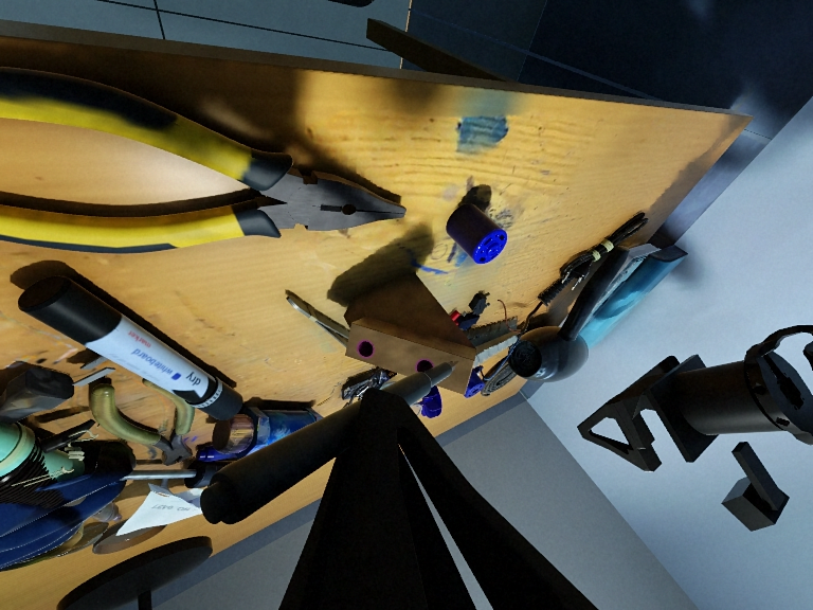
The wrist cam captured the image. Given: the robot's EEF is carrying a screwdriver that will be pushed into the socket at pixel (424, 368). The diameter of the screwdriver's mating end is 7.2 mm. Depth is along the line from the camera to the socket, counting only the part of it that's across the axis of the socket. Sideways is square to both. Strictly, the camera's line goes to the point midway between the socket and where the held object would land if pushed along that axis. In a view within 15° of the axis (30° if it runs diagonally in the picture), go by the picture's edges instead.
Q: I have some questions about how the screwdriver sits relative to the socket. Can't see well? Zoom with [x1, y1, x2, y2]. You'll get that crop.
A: [390, 290, 540, 440]
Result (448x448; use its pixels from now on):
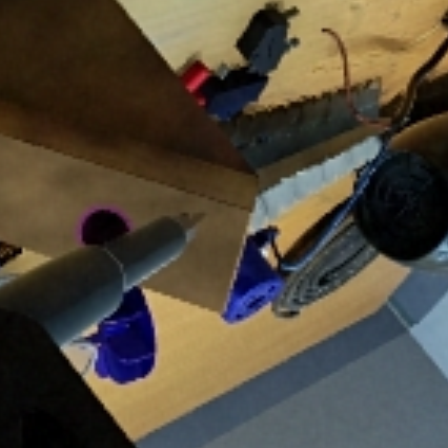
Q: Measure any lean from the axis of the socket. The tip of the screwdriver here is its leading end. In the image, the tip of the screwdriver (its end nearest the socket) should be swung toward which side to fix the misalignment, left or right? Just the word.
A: left
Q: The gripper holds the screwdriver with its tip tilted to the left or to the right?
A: The tip is tilted to the right.
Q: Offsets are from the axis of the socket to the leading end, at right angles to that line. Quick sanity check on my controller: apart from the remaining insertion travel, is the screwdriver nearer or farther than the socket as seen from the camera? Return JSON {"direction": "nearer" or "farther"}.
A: {"direction": "nearer"}
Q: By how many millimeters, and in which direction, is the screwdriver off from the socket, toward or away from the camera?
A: 12.7 mm toward the camera
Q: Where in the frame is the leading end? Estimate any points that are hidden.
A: (202, 216)
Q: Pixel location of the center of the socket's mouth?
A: (105, 234)
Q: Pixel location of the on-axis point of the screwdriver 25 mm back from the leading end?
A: (151, 246)
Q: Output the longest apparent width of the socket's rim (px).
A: 50
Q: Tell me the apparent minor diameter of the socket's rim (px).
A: 46
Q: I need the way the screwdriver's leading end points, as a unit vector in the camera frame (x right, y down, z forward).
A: [0.47, -0.03, 0.88]
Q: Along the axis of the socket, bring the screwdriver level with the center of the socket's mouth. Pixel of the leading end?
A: (203, 213)
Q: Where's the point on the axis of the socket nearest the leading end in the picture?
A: (103, 237)
